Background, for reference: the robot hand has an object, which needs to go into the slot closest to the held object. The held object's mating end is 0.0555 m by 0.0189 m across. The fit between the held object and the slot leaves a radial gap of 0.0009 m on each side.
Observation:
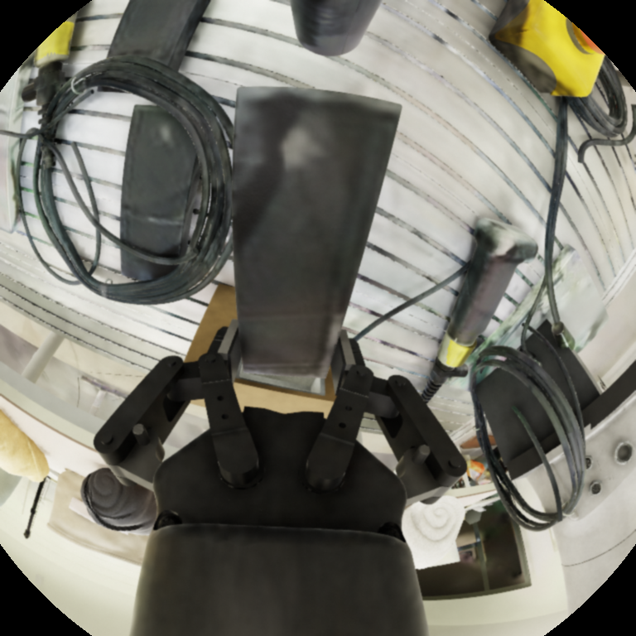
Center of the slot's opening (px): (281,374)
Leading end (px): (285,364)
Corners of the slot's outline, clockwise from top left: (244,354), (319,370), (320,393), (239,377)
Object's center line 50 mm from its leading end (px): (287,310)
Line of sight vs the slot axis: 39°
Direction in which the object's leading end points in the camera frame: [-0.11, 0.71, 0.70]
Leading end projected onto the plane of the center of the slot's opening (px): (281,374)
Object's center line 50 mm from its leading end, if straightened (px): (308,308)
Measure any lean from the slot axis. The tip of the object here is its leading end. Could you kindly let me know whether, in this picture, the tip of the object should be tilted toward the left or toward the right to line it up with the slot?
The tip should be tilted toward the left.
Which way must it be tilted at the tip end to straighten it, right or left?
left
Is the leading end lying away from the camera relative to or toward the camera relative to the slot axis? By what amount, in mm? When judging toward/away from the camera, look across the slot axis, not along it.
Toward, 0.5 mm
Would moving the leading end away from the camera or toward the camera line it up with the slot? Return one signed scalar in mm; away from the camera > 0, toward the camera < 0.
0.5
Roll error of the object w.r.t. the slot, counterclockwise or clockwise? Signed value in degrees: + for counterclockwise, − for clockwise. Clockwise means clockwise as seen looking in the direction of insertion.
1
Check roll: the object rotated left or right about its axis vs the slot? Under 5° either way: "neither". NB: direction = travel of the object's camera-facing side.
neither
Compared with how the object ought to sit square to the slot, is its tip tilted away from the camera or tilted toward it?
Away from the camera
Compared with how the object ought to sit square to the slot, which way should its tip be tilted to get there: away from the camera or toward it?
Toward it
